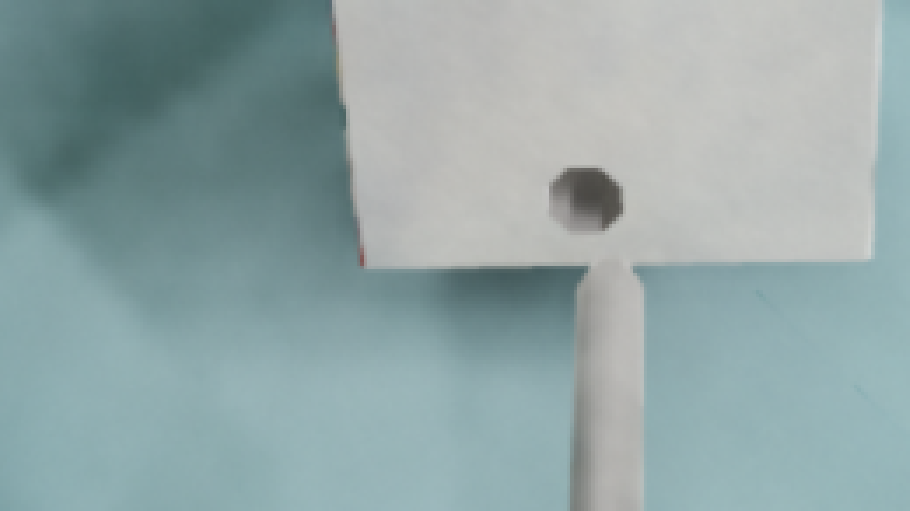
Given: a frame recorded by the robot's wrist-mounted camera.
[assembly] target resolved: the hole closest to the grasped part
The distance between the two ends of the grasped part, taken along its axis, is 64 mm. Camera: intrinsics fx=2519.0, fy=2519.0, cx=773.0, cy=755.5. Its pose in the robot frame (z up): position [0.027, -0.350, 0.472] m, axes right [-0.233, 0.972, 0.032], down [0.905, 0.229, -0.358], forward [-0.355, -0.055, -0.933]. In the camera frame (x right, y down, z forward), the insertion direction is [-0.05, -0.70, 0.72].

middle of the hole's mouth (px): [584, 200]
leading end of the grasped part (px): [611, 266]
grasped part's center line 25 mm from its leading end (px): [607, 479]
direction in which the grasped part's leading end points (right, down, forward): [-0.03, -0.73, 0.68]
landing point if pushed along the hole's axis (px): [611, 119]
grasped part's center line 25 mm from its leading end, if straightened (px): [611, 465]
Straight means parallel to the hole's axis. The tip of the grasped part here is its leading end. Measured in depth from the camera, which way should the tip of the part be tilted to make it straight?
Away from the camera
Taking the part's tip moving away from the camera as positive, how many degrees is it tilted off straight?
-3°
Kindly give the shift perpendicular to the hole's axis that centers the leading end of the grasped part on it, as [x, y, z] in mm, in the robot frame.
[3.8, -1.5, -7.0]
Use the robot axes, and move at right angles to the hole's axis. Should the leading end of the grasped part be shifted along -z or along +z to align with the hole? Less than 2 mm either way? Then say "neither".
-z
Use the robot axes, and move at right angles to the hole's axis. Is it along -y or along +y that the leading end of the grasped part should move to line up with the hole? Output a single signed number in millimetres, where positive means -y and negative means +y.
2
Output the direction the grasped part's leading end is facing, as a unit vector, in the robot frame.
[-0.90, -0.24, -0.38]
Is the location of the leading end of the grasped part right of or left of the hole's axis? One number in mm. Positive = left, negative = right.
-2
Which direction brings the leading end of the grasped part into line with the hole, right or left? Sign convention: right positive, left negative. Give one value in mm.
-2
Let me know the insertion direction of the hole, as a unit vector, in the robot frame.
[-0.87, -0.24, -0.42]
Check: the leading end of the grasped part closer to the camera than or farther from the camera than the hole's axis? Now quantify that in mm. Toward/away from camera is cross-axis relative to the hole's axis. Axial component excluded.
closer, 8 mm
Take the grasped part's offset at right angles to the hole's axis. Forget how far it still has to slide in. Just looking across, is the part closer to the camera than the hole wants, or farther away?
closer
